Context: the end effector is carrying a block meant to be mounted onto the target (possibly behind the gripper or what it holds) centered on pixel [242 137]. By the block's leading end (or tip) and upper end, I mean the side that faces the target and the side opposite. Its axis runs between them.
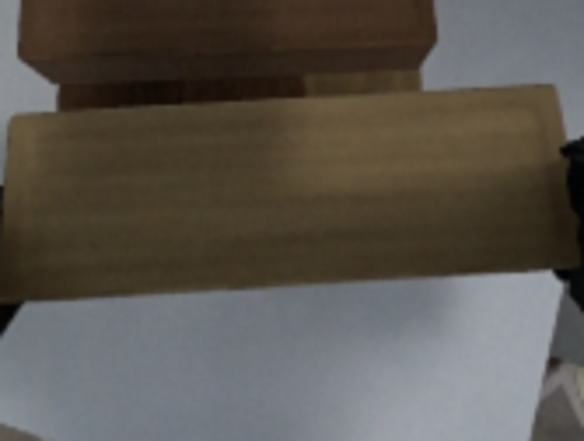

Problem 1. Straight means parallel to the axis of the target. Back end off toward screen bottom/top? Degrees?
Toward screen top, 4°

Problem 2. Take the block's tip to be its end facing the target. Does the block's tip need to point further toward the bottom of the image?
No

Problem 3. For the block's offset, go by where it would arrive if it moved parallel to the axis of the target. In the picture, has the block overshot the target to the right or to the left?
It has overshot to the right.

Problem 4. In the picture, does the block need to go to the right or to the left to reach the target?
It needs to go to the left.

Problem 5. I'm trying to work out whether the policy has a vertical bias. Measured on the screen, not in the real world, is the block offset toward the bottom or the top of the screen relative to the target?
Bottom

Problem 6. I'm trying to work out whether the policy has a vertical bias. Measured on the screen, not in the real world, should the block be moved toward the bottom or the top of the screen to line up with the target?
Top

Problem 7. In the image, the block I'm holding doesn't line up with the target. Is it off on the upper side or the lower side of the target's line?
lower
